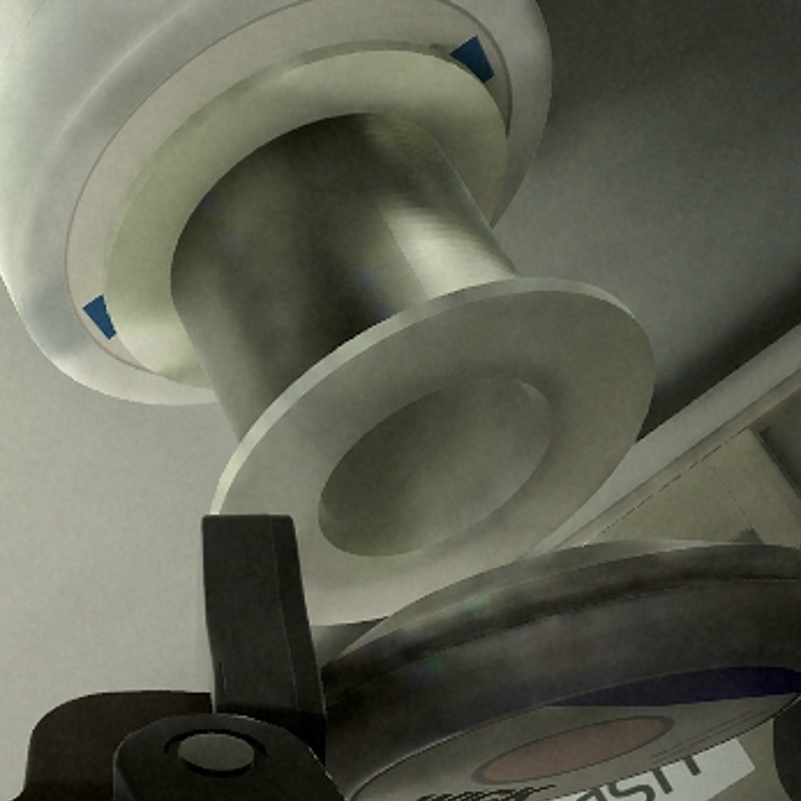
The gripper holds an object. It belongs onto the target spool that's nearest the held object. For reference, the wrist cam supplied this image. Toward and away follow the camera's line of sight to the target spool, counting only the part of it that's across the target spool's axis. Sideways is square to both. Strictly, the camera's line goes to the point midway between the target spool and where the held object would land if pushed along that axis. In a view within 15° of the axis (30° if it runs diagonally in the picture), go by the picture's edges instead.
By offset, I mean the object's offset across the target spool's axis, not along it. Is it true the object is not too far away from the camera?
Yes

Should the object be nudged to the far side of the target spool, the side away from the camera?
Yes

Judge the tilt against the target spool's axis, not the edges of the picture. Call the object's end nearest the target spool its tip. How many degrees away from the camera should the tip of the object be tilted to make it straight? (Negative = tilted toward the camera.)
11°

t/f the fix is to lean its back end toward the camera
true

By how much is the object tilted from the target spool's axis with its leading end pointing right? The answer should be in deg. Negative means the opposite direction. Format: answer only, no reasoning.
+11

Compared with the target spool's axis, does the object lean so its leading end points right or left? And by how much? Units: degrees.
11° right

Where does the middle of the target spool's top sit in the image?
[438, 472]

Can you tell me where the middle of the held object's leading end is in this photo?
[526, 610]

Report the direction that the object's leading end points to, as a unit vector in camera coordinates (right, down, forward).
[-0.21, -0.91, 0.37]

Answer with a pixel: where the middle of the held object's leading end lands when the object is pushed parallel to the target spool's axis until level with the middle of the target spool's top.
[400, 385]

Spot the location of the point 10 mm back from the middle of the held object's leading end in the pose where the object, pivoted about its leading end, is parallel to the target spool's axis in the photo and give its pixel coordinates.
[586, 717]
